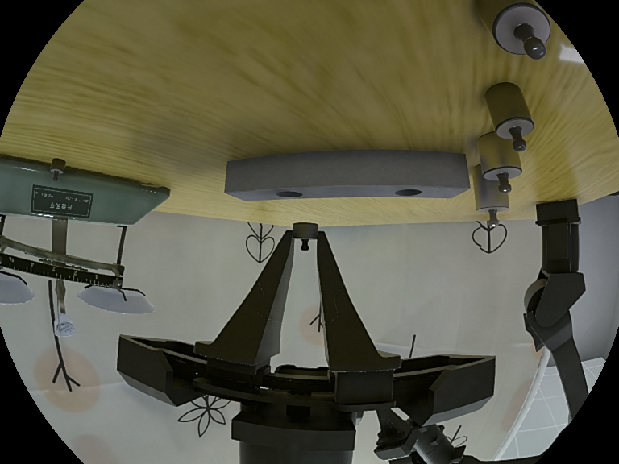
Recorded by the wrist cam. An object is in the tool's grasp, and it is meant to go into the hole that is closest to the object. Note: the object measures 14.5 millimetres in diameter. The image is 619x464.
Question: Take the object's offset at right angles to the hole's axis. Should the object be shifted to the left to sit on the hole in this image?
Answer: Yes

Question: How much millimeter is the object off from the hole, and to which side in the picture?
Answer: 9.5 mm to the right

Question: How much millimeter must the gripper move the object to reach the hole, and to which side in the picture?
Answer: 9.5 mm to the left
